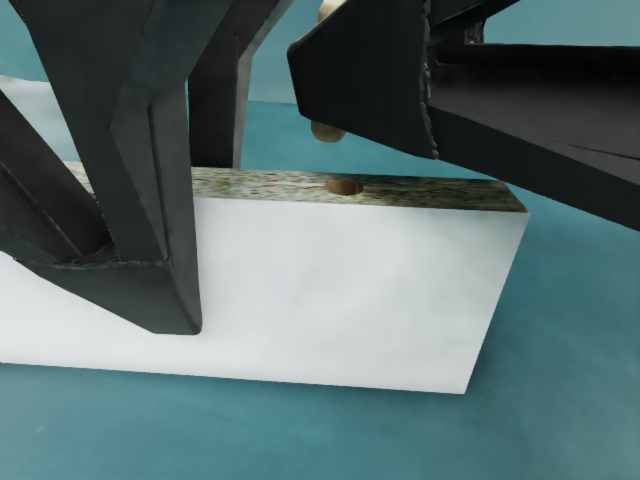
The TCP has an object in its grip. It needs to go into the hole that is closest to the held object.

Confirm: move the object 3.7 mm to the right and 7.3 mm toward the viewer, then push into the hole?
No. Tilt the object's top 4° to the left and 9° away from the viewer, pivoting on its bottom. Then make that move, and push it straight in.
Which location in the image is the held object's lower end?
[328, 136]
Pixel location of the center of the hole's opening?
[343, 187]
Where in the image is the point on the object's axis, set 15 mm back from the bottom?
[335, 61]
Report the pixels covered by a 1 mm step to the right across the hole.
4.8
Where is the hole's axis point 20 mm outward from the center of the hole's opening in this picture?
[349, 84]
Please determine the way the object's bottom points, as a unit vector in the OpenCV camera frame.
[-0.08, 0.75, 0.66]
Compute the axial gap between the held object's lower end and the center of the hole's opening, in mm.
8.2
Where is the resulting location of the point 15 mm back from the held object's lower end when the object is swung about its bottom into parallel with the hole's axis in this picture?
[330, 59]
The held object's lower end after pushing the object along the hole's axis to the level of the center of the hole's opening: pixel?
[327, 173]
